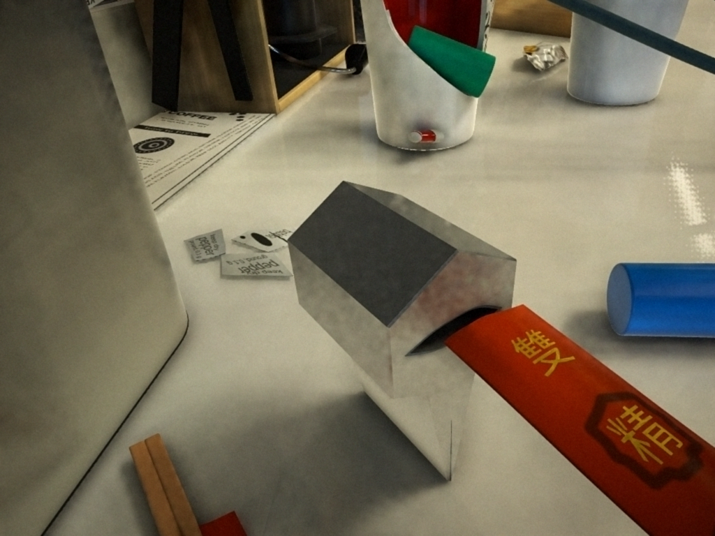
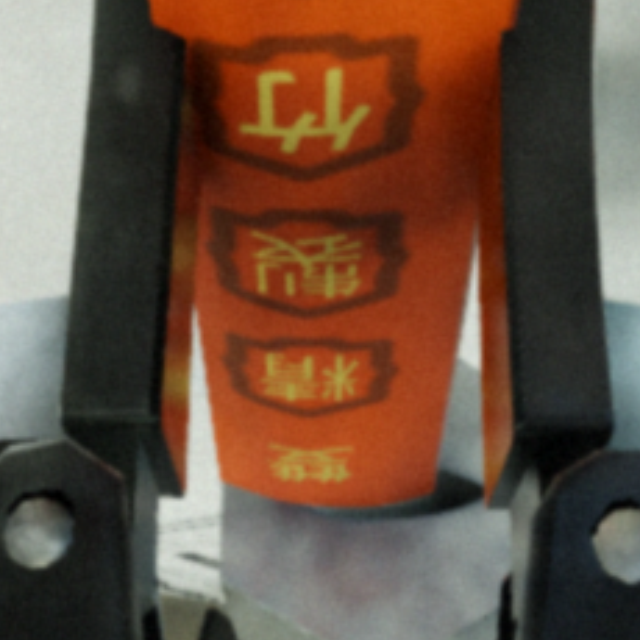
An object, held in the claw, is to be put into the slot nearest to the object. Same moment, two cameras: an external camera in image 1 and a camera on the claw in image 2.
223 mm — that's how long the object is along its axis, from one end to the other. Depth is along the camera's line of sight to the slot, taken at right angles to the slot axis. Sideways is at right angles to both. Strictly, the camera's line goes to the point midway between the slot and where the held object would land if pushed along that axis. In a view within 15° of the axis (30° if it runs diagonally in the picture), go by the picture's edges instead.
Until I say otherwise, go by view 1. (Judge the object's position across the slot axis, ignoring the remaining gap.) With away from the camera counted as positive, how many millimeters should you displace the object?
-4 mm
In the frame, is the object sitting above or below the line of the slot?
Above
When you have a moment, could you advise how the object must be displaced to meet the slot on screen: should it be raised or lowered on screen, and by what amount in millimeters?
Lowered, 6 mm
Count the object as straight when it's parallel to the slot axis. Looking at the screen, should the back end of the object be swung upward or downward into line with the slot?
upward
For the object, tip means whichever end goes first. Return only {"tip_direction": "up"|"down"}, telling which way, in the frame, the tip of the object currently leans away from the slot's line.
{"tip_direction": "up"}
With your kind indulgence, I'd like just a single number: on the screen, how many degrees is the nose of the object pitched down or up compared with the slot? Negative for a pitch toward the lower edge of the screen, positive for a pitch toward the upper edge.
+4°
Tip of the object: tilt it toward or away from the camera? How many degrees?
Away, 4°
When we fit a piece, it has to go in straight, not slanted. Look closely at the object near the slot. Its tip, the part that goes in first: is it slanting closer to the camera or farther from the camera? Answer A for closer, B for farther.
A
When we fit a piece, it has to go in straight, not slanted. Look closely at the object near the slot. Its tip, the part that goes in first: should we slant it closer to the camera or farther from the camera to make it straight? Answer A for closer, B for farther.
B
